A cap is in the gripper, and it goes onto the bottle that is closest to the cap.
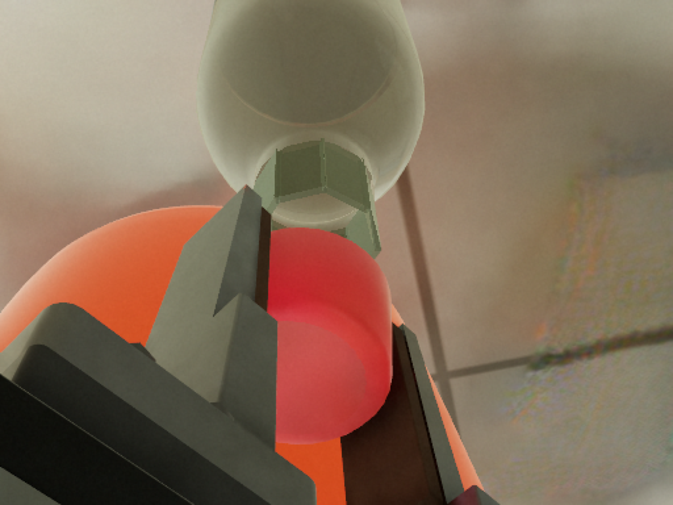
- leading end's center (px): (304, 296)
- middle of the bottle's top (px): (315, 243)
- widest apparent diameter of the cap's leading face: 167 px
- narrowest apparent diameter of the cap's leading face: 136 px
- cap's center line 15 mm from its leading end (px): (297, 348)
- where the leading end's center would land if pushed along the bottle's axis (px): (304, 250)
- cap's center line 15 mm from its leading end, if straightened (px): (305, 352)

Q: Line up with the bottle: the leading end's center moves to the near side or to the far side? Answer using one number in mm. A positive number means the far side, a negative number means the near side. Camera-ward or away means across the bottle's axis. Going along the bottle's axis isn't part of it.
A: -1.7

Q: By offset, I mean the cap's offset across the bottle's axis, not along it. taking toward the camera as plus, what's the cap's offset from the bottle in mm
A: -1.7 mm

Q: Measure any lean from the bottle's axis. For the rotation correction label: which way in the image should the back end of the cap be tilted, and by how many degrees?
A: Right, 5°

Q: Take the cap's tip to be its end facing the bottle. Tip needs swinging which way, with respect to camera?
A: Toward the camera.

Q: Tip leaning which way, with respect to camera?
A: Away from the camera.
